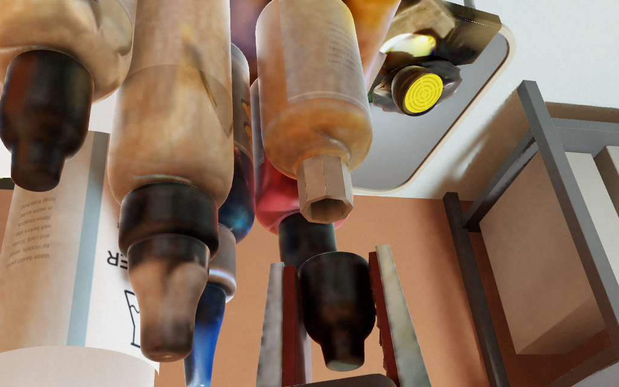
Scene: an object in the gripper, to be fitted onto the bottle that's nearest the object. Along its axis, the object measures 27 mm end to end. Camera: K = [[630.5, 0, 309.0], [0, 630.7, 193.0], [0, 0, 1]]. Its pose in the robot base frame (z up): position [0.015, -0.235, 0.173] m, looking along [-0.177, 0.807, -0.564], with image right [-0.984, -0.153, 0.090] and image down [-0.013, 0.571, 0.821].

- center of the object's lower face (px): [333, 269]
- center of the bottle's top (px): [326, 210]
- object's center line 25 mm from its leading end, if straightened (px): [344, 358]
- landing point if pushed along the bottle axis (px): [327, 219]
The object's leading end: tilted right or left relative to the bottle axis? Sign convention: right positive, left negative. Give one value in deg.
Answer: 0.4
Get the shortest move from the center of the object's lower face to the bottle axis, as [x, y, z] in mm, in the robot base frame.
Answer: [1.0, -4.8, 0.0]
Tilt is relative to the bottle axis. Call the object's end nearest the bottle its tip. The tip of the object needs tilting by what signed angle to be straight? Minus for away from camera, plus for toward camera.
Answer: +2.6°
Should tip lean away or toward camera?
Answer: toward
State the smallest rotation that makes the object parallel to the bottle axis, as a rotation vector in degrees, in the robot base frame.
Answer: [-2, -1, 0]
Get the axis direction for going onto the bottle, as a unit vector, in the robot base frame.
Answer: [0.00, 0.00, -1.00]
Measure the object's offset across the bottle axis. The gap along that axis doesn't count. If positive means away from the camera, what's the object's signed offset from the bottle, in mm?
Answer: +4.9 mm
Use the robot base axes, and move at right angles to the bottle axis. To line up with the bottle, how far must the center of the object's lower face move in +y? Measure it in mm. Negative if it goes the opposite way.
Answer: -4.8
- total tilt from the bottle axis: 2.6°
